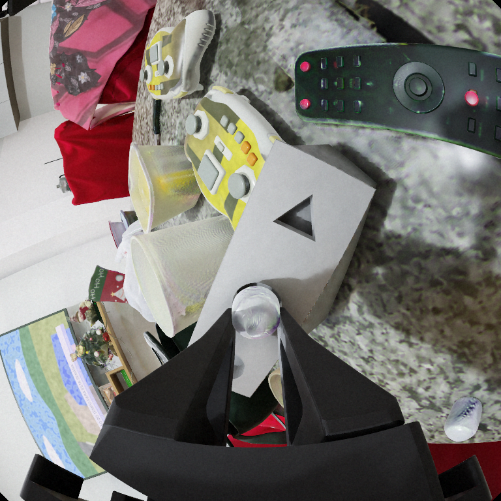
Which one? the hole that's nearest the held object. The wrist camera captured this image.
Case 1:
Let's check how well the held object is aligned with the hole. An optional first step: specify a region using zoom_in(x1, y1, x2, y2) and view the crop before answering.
zoom_in(210, 240, 320, 350)
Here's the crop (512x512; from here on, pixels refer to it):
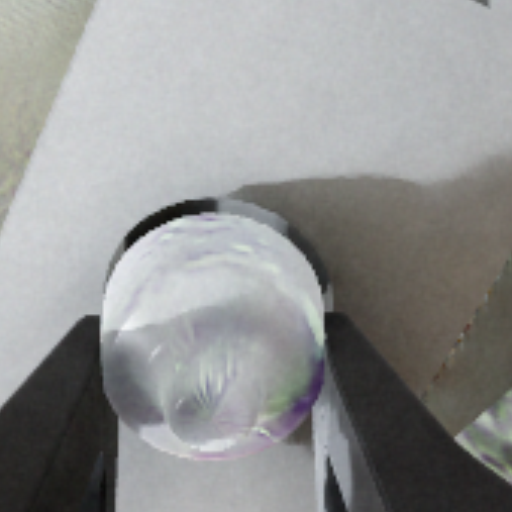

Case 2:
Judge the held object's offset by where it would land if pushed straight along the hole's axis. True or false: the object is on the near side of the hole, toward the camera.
True

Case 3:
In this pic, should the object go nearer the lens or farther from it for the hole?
Farther

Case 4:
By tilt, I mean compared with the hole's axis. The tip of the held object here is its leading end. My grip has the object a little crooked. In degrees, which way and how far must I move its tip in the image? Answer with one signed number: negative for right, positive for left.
-6°

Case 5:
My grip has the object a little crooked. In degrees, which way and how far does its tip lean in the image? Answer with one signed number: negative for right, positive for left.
6°
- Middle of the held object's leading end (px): (213, 307)
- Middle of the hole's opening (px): (217, 303)
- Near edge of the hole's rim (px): (241, 200)
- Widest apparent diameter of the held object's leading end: 217 px
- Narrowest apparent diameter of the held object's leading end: 187 px
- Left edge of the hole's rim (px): (105, 277)
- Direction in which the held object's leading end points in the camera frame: [0.03, -0.26, 0.96]
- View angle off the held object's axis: 29°

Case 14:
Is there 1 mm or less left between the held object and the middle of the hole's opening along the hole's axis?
No
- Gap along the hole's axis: 6 mm
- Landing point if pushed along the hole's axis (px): (219, 282)
